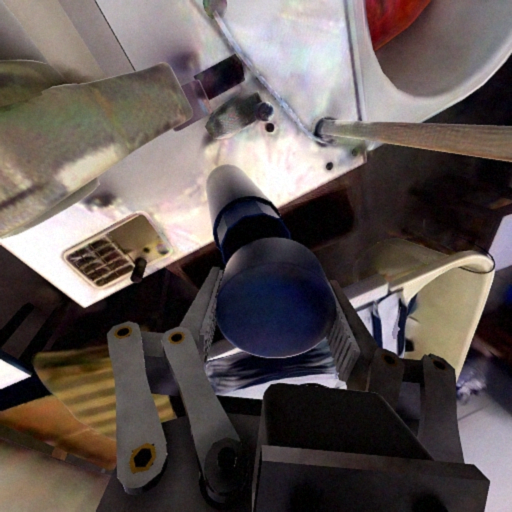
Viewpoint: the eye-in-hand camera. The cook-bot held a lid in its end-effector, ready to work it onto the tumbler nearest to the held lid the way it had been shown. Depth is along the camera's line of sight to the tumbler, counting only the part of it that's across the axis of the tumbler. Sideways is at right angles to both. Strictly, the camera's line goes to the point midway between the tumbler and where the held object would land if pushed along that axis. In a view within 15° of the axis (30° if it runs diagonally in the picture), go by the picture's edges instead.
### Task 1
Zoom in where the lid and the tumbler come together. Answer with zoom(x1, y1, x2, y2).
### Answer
zoom(170, 150, 370, 350)
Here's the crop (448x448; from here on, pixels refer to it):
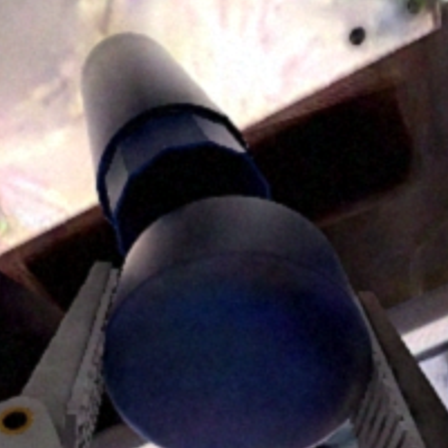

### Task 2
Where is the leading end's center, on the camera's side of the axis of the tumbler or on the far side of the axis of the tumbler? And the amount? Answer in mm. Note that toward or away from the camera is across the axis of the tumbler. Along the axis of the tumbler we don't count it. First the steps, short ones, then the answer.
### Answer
Leading end at [230, 297], tumbler at [194, 218]
Gap along the axis ≈ 43.1 mm
Pushed straight on, it lands at [197, 226]
Its miss has a component of 8.0 px away from the camera
Scale that way ≈ 2.31 px/mm
Offset = 8.0 / 2.31 = 3.5 mm
=> far side, 3.5 mm

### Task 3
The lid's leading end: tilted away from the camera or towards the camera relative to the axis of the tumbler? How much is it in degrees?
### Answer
away, 9°

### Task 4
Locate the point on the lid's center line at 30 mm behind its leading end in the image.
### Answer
[234, 365]

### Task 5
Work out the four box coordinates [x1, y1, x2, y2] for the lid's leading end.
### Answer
[120, 194, 343, 381]

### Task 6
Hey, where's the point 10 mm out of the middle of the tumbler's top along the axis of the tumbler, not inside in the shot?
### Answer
[201, 232]

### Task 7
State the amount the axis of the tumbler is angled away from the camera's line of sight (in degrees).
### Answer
32°

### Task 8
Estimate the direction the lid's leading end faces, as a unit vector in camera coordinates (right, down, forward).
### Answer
[0.03, -0.46, 0.89]

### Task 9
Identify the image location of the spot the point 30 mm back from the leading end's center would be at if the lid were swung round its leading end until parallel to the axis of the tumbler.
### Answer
[265, 369]
